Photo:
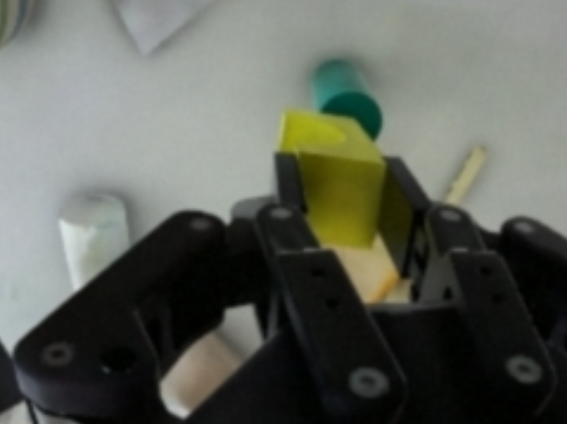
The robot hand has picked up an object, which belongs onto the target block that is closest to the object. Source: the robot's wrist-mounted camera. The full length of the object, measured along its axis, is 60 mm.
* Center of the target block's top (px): (350, 123)
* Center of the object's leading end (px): (313, 146)
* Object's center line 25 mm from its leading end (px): (321, 166)
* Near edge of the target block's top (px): (343, 92)
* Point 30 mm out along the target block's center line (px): (359, 151)
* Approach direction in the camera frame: [0.05, -0.42, 0.91]
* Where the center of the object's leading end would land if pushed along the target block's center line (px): (311, 137)
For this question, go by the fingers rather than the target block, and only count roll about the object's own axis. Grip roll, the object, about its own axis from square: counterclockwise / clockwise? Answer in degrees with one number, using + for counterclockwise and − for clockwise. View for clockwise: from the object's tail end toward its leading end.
-6
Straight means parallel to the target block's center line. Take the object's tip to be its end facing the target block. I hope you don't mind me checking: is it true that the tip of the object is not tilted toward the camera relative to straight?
Yes
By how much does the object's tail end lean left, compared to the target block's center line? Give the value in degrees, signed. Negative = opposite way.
-5
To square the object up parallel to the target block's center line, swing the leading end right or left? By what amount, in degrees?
5° right
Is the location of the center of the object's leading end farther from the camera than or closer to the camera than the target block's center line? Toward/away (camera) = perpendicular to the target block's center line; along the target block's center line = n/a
Farther
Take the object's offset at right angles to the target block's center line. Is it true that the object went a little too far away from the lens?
Yes
